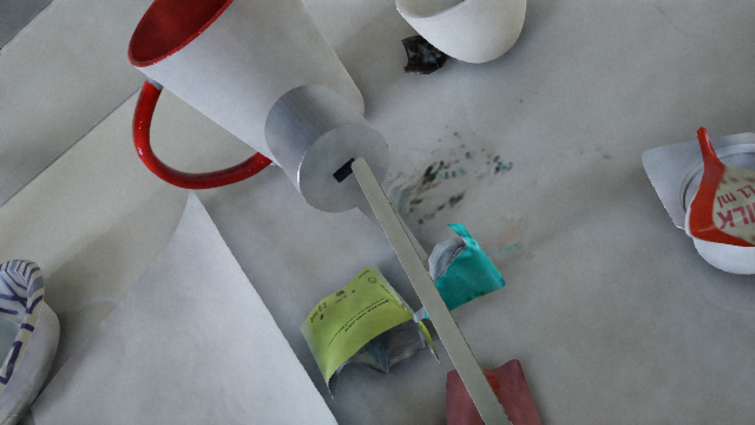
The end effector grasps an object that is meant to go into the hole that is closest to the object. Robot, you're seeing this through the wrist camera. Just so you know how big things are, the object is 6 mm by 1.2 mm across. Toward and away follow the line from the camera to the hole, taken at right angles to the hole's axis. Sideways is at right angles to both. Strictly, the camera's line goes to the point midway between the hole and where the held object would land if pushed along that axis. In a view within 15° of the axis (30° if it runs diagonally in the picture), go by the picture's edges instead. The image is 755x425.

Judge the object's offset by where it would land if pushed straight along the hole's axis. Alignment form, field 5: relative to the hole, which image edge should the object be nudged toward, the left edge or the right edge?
Left edge
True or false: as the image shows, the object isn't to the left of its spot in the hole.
True
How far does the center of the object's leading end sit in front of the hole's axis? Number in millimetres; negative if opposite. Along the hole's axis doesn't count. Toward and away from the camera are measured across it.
2
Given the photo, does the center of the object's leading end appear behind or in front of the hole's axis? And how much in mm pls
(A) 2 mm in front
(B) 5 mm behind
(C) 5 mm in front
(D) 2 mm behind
A
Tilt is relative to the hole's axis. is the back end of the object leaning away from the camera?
yes
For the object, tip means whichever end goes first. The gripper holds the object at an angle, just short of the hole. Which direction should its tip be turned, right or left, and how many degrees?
Left, 11 degrees
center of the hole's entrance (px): (345, 170)
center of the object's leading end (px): (356, 160)
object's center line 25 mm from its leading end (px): (384, 212)
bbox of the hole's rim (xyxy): [331, 157, 359, 183]
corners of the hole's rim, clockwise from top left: (331, 175), (352, 157), (359, 165), (339, 183)
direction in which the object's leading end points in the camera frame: [-0.39, -0.74, 0.55]
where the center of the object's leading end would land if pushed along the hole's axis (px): (353, 156)
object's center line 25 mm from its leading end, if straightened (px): (390, 195)
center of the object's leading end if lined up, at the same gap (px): (349, 174)
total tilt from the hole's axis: 16°
